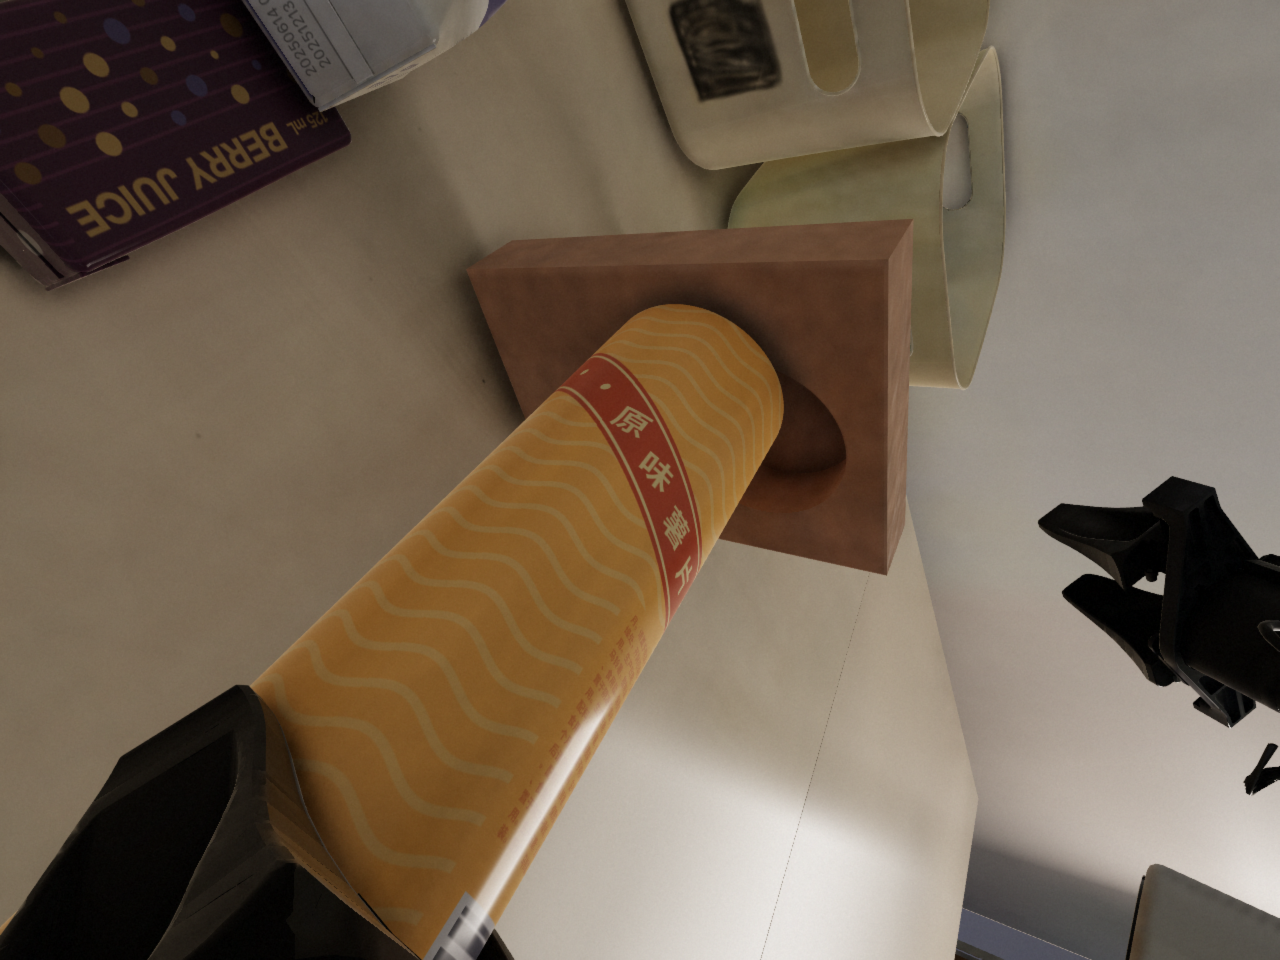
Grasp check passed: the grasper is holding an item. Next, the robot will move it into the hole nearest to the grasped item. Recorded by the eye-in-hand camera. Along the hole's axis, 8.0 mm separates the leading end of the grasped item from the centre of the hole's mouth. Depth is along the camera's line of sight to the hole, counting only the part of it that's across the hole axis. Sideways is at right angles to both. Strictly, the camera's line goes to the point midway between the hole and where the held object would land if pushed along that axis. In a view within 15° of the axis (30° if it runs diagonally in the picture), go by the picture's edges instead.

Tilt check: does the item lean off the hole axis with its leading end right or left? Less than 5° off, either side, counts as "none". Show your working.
Leading end at [692, 392]
50 mm back along its center line: [623, 479]
If it were straight, that would be at [619, 479]
The difference has a component of 3.4 px right
At about 3.29 px/mm, that's 3.4 / 3.29 = 1.0 mm
Its tail end leans asin(1.0 / 50) = 1° that way, so its leading end points left
So: none
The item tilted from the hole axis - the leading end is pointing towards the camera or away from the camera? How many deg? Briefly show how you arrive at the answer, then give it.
Leading end at [692, 392]
50 mm back along its center line: [623, 479]
If it were straight, that would be at [619, 479]
The difference has a component of 2.1 px towards the camera
At about 2.01 px/mm, that's 2.1 / 2.01 = 1.0 mm
Its tail end leans asin(1.0 / 50) = 1° that way, so its leading end points away from the camera
So: away, 1°
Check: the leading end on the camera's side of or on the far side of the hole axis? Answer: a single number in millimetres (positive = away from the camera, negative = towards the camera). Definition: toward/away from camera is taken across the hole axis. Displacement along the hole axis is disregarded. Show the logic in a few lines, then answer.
Leading end at [692, 392], hole at [754, 443]
Gap along the axis ≈ 8.0 mm
Pushed straight in, it lands at [701, 380]
Its miss has a component of 20.2 px towards the camera
Scale that way ≈ 2.06 px/mm
Offset = 20.2 / 2.06 = 9.8 mm
So: -9.8
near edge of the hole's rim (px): [803, 385]
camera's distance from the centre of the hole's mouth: 24.2 cm
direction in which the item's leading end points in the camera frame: [0.46, -0.62, 0.64]
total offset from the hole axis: 30.5 mm
